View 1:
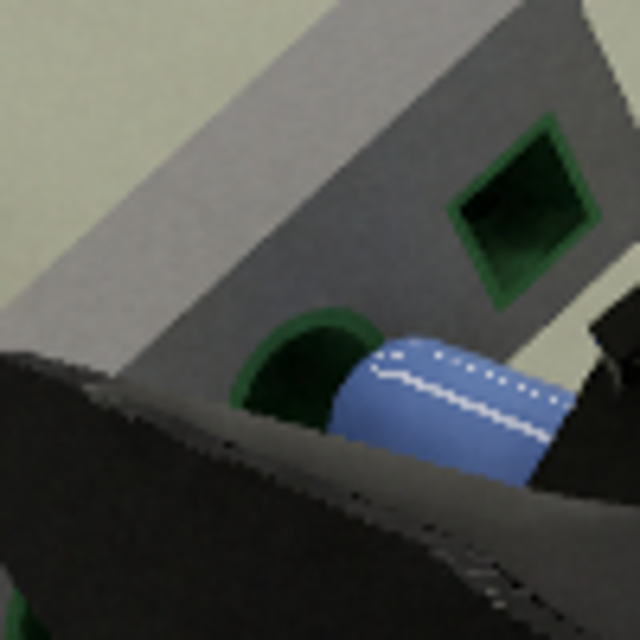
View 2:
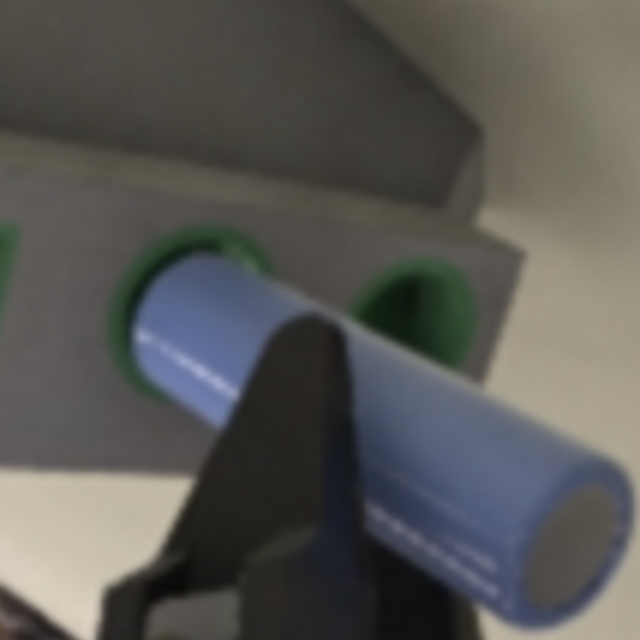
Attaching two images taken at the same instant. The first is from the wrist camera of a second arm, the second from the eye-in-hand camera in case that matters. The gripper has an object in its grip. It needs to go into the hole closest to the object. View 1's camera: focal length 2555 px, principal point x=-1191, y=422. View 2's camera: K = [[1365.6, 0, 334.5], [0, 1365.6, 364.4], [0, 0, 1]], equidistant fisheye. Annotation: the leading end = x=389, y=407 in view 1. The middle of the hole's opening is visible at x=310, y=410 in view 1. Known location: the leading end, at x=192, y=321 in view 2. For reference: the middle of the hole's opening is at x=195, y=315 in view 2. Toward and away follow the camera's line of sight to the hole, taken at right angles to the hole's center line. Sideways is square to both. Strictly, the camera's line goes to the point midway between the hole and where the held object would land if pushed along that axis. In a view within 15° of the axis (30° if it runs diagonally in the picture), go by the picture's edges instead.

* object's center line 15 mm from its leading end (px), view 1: x=497, y=453
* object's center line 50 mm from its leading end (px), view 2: x=464, y=483
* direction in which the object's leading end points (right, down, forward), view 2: [-0.60, -0.34, 0.72]
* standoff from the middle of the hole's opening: 6.8 mm
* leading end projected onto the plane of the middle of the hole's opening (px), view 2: x=169, y=303
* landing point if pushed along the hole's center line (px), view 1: x=340, y=394

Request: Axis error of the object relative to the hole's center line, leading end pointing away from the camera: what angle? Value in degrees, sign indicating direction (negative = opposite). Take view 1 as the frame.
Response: 1

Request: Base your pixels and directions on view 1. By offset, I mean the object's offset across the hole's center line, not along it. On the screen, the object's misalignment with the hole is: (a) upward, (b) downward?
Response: (a) upward

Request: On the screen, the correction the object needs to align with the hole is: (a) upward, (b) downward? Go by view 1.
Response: (b) downward

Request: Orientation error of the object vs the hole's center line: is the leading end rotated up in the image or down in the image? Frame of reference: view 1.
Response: up

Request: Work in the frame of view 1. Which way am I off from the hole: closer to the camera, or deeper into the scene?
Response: Deeper into the scene.

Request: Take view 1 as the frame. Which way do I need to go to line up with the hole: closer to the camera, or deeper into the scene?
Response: Closer to the camera.
